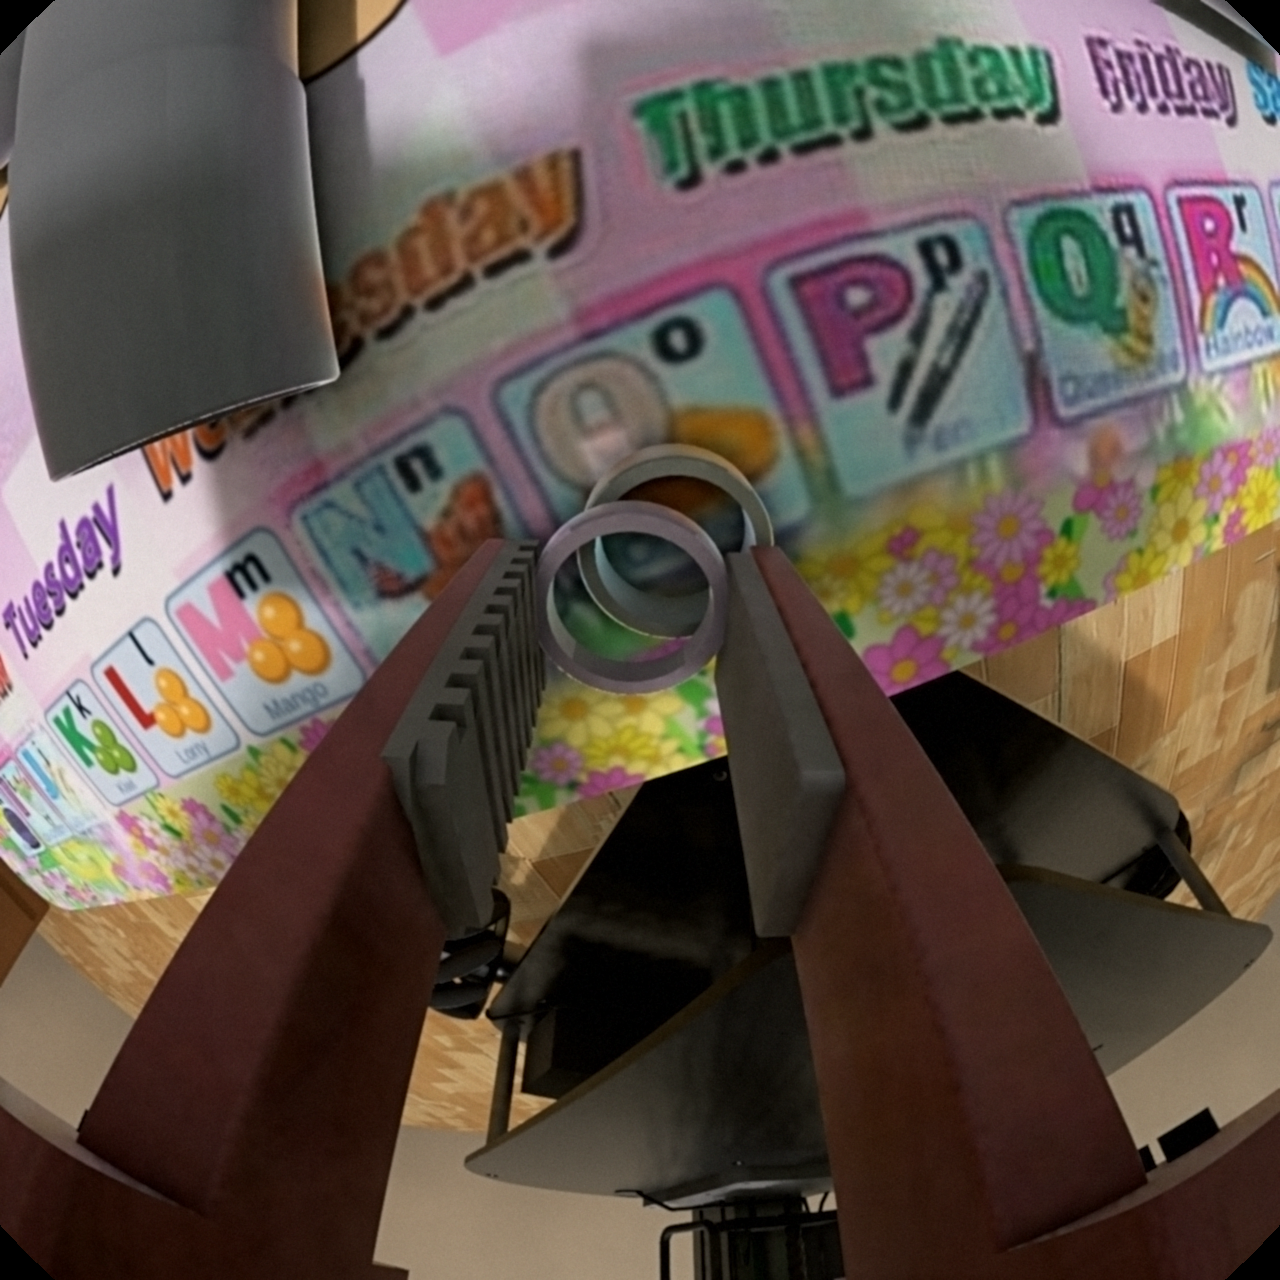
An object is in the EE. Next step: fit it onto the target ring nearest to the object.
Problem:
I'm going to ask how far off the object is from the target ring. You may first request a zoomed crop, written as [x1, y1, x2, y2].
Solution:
[350, 310, 830, 790]
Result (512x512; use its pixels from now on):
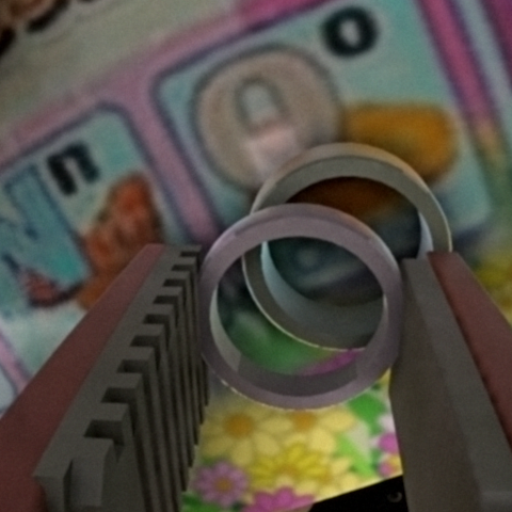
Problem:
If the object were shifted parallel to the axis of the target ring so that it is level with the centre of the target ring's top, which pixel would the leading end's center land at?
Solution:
(300, 296)
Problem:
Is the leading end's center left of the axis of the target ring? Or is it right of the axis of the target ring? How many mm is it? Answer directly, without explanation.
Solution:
5.8 mm left
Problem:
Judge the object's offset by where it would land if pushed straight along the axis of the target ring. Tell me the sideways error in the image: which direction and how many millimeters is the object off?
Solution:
Left, 5.8 mm
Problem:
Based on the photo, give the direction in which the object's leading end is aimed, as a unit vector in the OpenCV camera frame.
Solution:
[0.01, -0.48, 0.88]
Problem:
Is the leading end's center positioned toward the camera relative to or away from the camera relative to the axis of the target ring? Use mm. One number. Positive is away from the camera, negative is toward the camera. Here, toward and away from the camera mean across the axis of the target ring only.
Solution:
4.4
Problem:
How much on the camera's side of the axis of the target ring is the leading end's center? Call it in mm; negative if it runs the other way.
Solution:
-4.4
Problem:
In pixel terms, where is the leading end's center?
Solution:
(299, 303)
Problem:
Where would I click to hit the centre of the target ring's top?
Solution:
(347, 259)
